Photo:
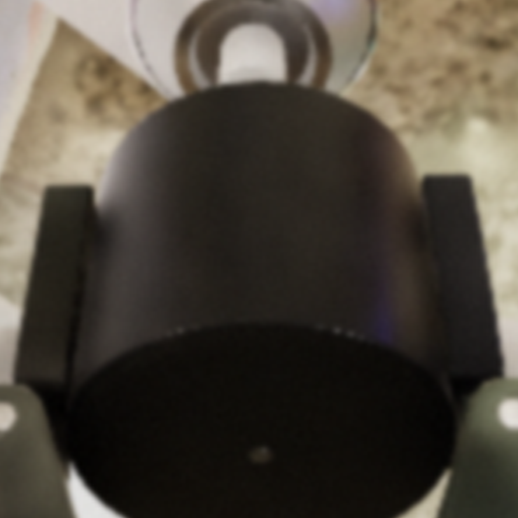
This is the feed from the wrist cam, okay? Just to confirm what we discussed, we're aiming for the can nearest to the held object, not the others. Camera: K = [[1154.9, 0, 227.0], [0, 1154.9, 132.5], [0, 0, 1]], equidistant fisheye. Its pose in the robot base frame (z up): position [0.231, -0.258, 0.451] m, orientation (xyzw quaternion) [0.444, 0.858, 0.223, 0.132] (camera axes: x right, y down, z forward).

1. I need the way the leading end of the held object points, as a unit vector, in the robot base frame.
[-0.11, -0.09, -0.99]
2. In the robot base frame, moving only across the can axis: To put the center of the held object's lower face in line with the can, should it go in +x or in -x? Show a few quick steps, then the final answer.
Move right ≈ -1.7 mm, along [-0.57, 0.82, 0.00]
Move away from the camera ≈ -6.1 mm, along [0.82, 0.57, 0.00]
x: -1.7 × -0.57 + -6.1 × 0.82 = -4.0 mm
So: -x
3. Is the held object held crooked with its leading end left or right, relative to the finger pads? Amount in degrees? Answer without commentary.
0°
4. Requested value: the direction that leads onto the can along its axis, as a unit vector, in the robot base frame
[0.00, 0.00, -1.00]
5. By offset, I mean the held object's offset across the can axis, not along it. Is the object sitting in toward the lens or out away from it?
out
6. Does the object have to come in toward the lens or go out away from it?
in
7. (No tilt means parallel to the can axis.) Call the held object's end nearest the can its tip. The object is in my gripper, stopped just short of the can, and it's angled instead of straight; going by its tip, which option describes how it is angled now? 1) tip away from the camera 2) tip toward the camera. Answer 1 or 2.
2
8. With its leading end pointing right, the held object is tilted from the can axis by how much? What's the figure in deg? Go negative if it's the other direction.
0
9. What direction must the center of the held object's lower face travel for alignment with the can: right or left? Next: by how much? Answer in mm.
left, 1.7 mm
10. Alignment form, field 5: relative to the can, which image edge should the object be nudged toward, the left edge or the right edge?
Left edge
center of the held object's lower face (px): [260, 211]
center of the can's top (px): [251, 94]
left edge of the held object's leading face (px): [99, 209]
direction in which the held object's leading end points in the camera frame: [0.02, -0.62, 0.79]
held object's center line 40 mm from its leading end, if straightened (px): [259, 381]
